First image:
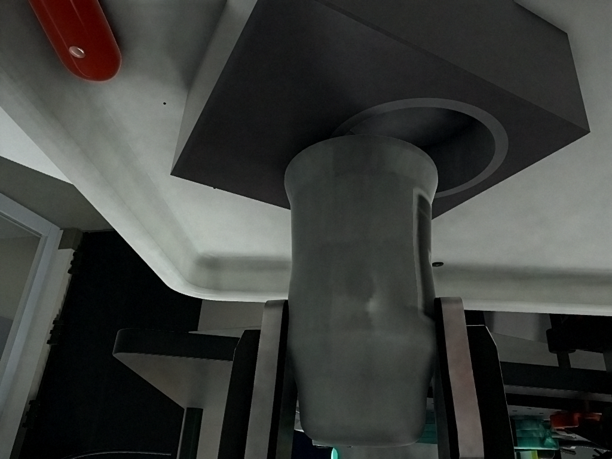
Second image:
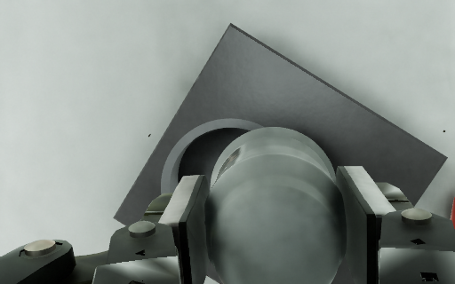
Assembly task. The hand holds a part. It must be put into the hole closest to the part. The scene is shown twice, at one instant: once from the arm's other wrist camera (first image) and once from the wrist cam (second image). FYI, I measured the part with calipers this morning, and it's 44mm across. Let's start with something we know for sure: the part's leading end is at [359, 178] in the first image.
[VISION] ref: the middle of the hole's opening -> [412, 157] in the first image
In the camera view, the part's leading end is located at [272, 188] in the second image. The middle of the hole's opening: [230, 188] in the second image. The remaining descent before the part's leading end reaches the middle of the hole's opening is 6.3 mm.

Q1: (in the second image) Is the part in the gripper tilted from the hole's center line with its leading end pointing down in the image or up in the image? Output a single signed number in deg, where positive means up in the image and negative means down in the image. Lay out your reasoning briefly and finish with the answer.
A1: Leading end at [272, 188]
50 mm back along its center line: [274, 227]
If it were straight, that would be at [278, 227]
The difference has a component of 0.2 px down in the image
At about 3.82 px/mm, that's 0.2 / 3.82 = 0.1 mm
Its rear end leans asin(0.1 / 50) = 0° that way
So: 0
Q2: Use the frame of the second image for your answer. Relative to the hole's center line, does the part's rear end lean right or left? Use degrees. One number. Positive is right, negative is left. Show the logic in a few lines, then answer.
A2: Leading end at [272, 188]
50 mm back along its center line: [274, 227]
If it were straight, that would be at [278, 227]
The difference has a component of 4.1 px left
At about 3.94 px/mm, that's 4.1 / 3.94 = 1.0 mm
Its rear end leans asin(1.0 / 50) = 1° that way, so its leading end points right
So: -1
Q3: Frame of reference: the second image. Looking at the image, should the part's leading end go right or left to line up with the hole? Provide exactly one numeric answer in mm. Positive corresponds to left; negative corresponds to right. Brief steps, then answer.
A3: Leading end at [272, 188], hole at [230, 188]
Gap along the axis ≈ 6.3 mm
Pushed straight in, it lands at [272, 185]
Its miss has a component of 41.8 px right
Scale that way ≈ 2.73 px/mm
Offset = 41.8 / 2.73 = 15.3 mm
So: 15.3
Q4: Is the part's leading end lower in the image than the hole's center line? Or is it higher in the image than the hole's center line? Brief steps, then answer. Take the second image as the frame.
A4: Leading end at [272, 188], hole at [230, 188]
Gap along the axis ≈ 6.3 mm
Pushed straight in, it lands at [272, 185]
Its miss has a component of 4.1 px up in the image
Scale that way ≈ 2.68 px/mm
Offset = 4.1 / 2.68 = 1.5 mm
So: higher
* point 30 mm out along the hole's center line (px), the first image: [416, 252]
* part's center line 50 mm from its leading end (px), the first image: [361, 350]
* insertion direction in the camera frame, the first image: [0.06, -0.90, 0.43]
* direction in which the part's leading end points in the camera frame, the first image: [0.04, -0.90, 0.43]
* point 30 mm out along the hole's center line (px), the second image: [225, 208]
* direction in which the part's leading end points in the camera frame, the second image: [0.08, -0.11, 0.99]
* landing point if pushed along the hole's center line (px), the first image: [360, 160]
